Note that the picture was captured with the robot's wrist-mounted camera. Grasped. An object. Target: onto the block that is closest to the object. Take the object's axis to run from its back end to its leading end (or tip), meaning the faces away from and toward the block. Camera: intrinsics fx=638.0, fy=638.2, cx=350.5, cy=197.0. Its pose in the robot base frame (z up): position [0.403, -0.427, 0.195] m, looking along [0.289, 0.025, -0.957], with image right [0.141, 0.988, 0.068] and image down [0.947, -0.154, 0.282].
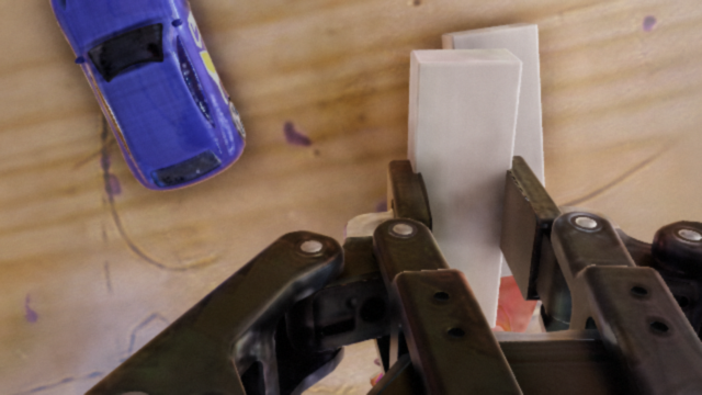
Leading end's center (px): (450, 186)
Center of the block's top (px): (503, 160)
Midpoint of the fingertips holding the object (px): (452, 189)
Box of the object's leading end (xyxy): [402, 48, 507, 301]
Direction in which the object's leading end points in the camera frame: [-0.03, -0.41, 0.91]
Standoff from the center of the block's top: 12.8 mm
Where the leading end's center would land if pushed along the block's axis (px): (441, 174)

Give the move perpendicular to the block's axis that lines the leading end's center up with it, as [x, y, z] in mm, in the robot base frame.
[-1.3, 18.7, 0.0]

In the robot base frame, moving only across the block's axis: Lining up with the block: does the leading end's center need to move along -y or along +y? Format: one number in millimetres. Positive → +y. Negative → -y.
18.7

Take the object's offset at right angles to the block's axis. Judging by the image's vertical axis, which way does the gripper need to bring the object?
Up

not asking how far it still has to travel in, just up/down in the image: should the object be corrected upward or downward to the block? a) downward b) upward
b

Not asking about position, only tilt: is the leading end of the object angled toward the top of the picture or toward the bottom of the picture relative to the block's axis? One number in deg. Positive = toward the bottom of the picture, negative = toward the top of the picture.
-8.1

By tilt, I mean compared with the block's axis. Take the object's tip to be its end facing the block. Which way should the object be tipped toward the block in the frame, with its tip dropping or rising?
dropping

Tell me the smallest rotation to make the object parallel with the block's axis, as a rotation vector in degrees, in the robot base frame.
[-3, -8, 0]

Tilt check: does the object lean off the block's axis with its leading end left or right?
Right

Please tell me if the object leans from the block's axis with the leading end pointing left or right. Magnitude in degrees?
2.1 degrees right

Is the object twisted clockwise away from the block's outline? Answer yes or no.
Yes

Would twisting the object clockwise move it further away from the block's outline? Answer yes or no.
Yes

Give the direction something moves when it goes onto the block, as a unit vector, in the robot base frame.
[0.00, 0.00, -1.00]
